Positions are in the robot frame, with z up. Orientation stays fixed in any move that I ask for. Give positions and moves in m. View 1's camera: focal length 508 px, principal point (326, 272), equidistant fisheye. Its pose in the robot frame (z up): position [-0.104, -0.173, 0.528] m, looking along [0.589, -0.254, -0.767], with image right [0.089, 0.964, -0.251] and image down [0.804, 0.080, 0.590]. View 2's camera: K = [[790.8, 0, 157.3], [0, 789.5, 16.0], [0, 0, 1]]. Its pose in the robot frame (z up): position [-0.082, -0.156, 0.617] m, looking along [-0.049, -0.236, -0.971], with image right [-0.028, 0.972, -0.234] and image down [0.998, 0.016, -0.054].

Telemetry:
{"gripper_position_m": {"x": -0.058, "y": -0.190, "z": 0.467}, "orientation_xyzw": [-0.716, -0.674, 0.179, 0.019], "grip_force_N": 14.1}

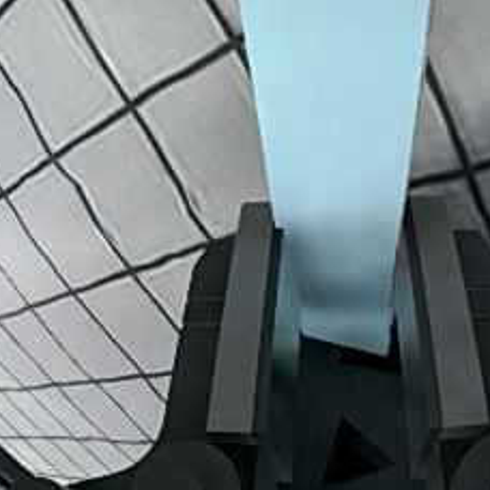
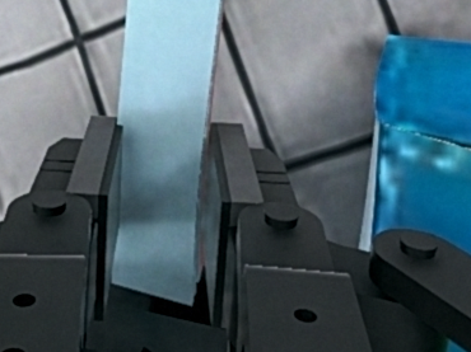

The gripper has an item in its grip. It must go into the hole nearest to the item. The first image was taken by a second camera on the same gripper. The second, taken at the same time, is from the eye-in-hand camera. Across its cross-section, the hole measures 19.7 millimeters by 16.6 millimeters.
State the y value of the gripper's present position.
-0.190 m
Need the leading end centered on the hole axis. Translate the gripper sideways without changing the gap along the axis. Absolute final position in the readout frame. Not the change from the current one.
{"x": -0.057, "y": -0.183, "z": 0.469}
